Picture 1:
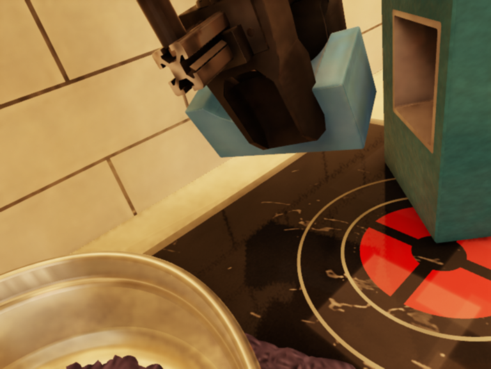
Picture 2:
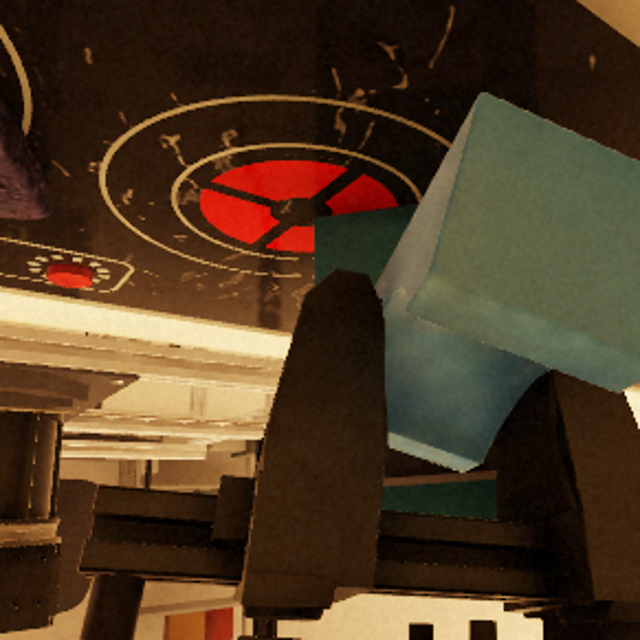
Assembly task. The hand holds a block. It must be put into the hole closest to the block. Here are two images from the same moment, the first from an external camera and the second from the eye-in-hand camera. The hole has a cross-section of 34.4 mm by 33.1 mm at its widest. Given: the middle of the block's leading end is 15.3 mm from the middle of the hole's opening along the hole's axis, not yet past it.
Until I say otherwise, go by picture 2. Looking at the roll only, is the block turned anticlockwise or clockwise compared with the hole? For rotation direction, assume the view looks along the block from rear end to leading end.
Clockwise

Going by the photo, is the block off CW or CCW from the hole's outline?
It's off 19° CW.

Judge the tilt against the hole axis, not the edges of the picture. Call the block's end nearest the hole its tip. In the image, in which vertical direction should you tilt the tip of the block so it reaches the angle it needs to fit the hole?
Up

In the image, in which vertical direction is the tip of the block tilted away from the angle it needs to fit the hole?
Down

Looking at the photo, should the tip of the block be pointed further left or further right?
It should be pointed further right.

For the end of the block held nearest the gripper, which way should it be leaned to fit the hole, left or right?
left

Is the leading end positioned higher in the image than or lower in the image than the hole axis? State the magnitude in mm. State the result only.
0.3 mm higher

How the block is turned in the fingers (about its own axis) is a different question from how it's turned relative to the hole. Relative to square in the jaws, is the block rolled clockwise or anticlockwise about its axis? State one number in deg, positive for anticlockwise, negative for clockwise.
-12
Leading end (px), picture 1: (362, 88)
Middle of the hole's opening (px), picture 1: (411, 77)
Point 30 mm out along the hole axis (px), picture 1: (316, 96)
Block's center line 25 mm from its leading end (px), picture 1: (293, 99)
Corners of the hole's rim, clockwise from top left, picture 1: (394, 15), (437, 29), (430, 146), (394, 108)
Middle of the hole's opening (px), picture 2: (423, 400)
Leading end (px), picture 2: (412, 386)
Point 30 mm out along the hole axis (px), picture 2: (402, 373)
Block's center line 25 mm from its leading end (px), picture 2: (457, 340)
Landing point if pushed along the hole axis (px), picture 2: (422, 399)
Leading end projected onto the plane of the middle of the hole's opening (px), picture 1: (411, 78)
